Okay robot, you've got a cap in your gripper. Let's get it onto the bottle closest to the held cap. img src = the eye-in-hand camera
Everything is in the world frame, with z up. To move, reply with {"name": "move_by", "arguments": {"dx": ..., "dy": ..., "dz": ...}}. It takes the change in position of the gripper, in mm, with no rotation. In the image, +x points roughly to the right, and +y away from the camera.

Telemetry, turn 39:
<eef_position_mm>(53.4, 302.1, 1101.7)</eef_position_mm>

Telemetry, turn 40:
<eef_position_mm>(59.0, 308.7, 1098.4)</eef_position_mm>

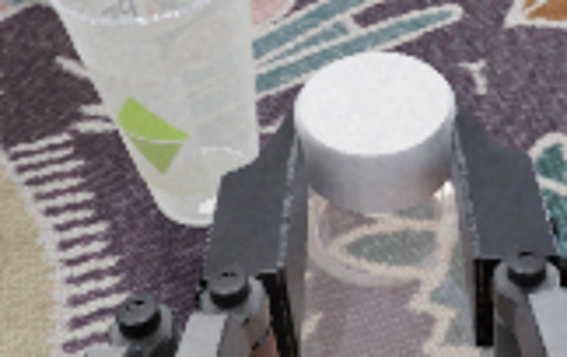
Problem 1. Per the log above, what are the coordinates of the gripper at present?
(59.0, 308.7, 1098.4)
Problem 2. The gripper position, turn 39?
(53.4, 302.1, 1101.7)
